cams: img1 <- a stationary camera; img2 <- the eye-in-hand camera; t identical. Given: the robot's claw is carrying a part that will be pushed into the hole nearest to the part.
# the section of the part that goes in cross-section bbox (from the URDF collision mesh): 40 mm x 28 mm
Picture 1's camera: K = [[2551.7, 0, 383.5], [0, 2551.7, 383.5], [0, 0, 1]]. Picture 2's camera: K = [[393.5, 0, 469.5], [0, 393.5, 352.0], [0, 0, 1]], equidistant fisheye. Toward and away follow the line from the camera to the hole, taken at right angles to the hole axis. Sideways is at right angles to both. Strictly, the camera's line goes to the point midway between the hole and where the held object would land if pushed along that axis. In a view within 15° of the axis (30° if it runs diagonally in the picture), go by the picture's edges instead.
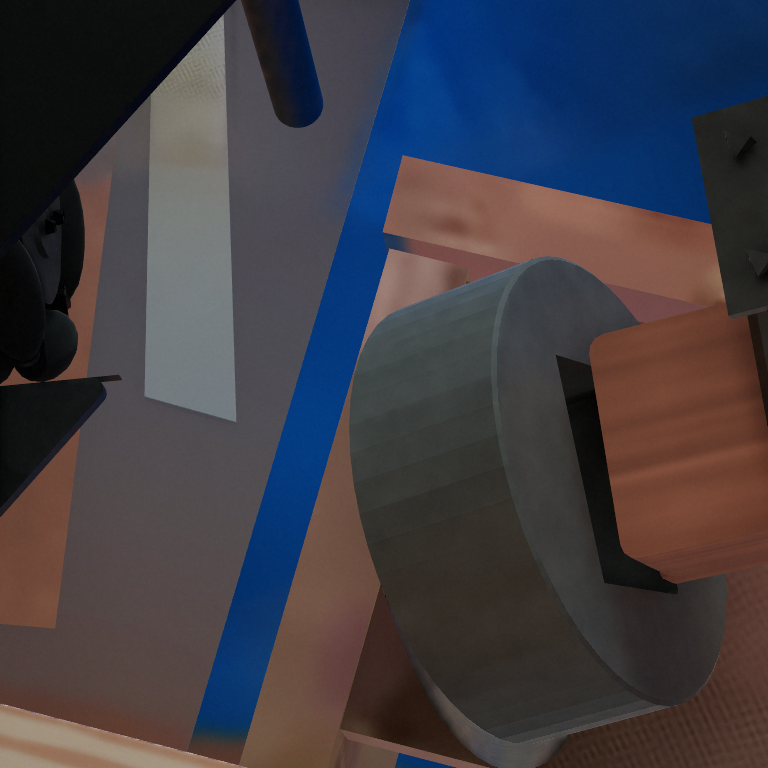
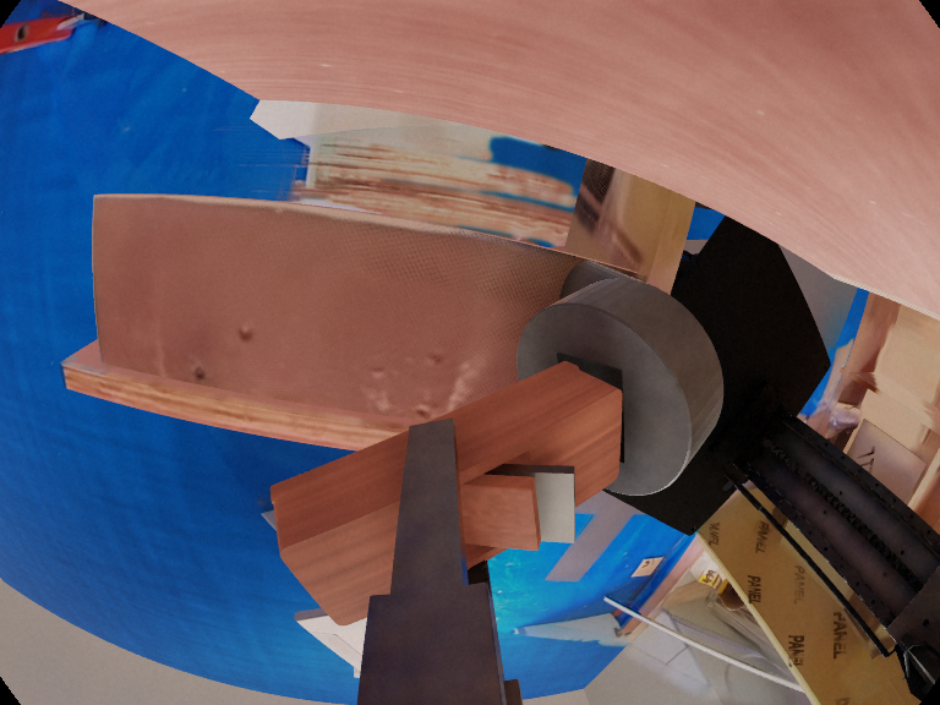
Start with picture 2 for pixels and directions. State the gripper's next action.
Swing the part's back end 8 degrees toward the bottom of the picture and 4 degrees nearer to the camera, pivoting on its leading end. Turn it 2 degrees anticlockwise, as seen from its back end. Shift the part 4 mm toward the top of the picture and 3 mm further from the camera. Then push it straight in.
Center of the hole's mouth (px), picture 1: [618, 476]
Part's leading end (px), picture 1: [630, 463]
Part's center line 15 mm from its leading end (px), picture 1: [711, 444]
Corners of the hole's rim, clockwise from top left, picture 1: [555, 354], [631, 378], [679, 595], [604, 582]
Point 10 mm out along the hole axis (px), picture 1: [667, 460]
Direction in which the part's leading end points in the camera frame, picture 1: [-0.91, 0.23, 0.35]
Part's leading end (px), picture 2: [593, 419]
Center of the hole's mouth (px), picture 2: [591, 408]
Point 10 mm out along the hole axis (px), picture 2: [575, 422]
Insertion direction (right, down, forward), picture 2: [0.78, -0.41, 0.47]
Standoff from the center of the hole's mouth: 5 mm
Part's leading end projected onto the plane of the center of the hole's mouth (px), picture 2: [601, 413]
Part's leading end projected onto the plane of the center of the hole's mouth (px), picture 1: [606, 471]
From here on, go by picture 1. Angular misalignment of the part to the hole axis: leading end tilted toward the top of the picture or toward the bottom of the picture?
Up
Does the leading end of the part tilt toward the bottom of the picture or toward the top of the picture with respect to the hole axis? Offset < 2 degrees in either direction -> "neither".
Up
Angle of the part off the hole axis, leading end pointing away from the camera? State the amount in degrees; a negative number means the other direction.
-8
